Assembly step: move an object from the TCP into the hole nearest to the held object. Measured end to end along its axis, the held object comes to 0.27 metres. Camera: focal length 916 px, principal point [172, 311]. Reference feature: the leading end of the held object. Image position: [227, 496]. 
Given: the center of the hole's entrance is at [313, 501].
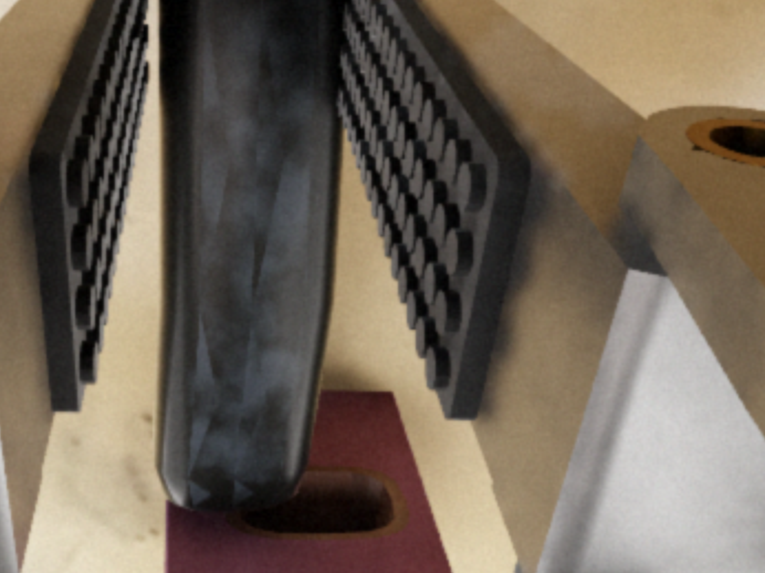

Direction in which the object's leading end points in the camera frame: [0.00, 0.86, 0.51]
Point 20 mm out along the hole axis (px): [325, 408]
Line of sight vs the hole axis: 48°
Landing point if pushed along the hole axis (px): [227, 503]
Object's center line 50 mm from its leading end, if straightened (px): [244, 234]
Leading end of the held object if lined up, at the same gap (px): [314, 494]
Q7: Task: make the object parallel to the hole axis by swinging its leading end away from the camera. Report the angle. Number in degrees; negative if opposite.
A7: +1
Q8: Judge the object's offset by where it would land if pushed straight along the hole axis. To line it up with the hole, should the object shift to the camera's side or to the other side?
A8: the other side
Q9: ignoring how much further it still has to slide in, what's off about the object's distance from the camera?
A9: it's too close
